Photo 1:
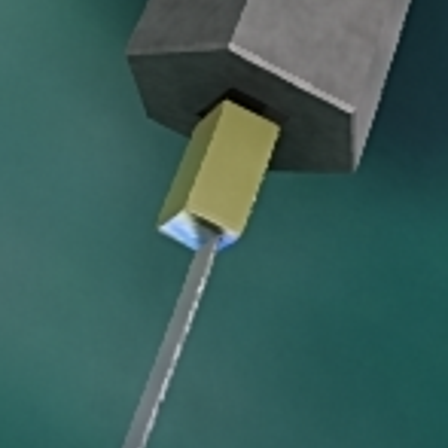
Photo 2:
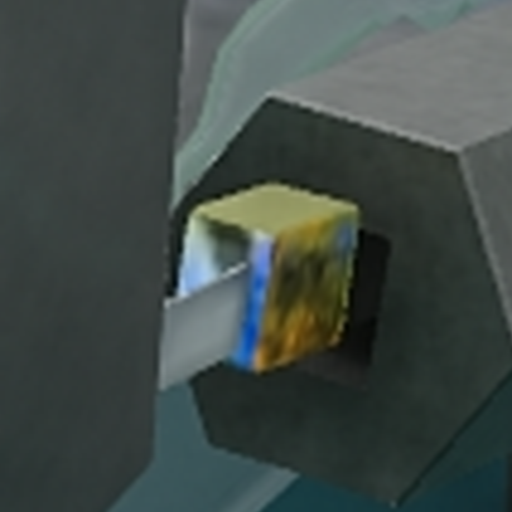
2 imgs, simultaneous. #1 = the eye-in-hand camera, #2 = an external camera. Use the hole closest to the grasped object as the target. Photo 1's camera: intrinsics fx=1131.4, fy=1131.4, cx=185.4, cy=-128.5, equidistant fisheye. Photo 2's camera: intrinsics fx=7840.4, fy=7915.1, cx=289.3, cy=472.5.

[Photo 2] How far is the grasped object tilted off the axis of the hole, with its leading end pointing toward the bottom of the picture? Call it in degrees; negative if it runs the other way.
1.7

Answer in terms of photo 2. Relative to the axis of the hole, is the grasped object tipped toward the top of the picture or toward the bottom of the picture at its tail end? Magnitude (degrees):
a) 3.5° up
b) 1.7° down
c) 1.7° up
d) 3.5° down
c

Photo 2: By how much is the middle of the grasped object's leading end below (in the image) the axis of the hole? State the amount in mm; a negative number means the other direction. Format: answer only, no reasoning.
-2

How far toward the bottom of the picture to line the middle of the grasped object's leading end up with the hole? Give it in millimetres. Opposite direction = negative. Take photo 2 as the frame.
2
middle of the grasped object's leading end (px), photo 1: [238, 124]
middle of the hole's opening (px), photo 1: [242, 116]
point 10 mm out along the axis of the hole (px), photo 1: [204, 209]
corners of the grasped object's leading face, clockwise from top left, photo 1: [195, 126], [228, 95], [283, 123], [246, 151]
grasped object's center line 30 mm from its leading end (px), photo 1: [118, 430]
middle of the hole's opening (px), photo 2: [331, 300]
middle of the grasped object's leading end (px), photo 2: [310, 262]
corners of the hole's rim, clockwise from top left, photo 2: [296, 209], [391, 238], [365, 391], [270, 361]
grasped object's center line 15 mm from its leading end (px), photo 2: [193, 302]
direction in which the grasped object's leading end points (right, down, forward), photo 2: [0.44, -0.17, 0.88]
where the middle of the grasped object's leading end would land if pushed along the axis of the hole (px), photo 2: [326, 256]
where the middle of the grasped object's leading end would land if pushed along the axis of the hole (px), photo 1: [245, 105]

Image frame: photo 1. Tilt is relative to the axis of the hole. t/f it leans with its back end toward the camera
true

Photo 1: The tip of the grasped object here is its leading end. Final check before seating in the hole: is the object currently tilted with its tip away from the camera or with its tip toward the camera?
It is tilted with its tip 2.1° away from the camera.

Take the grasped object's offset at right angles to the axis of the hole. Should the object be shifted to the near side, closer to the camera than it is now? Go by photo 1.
No

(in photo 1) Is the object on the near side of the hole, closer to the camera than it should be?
Yes
